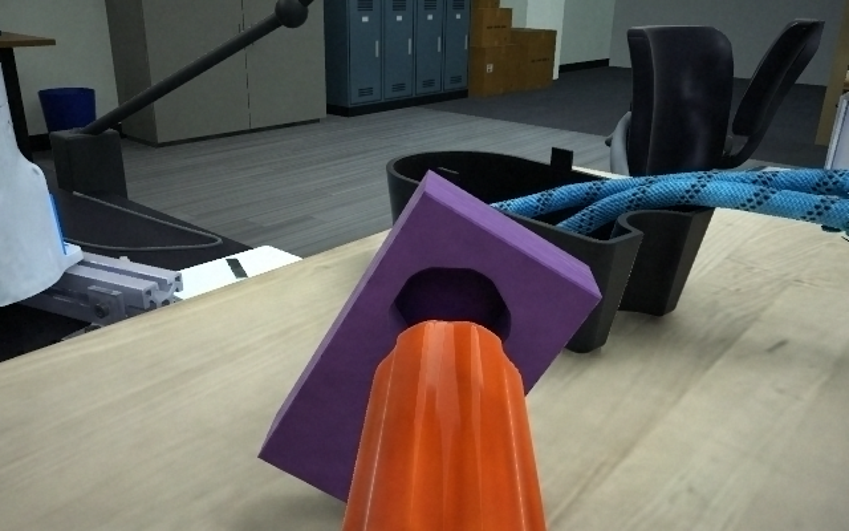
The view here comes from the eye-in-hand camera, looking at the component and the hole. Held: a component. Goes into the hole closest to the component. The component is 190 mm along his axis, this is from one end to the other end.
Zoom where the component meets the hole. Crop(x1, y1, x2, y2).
crop(240, 61, 710, 531)
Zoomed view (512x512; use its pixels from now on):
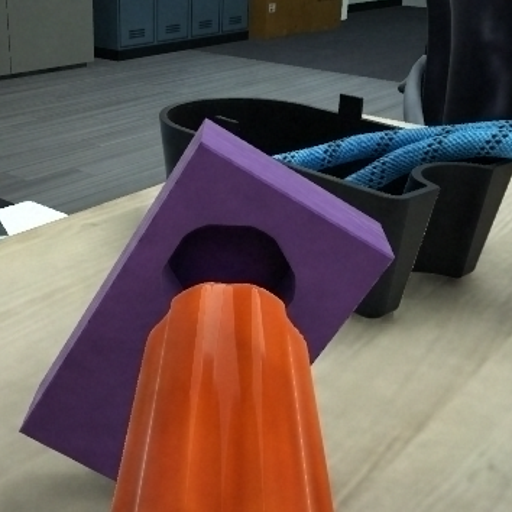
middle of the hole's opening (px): (227,284)
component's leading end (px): (226,341)
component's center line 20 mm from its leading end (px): (225,401)
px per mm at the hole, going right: 4.1
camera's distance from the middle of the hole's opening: 19.1 cm
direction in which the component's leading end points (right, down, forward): [0.04, -0.36, 0.93]
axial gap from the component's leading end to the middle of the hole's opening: 42 mm
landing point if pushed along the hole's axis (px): (230,251)

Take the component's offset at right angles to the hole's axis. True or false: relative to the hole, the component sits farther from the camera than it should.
False

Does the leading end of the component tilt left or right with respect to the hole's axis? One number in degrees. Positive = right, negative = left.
-0.5

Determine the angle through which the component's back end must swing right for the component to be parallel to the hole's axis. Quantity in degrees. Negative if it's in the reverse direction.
-0.5
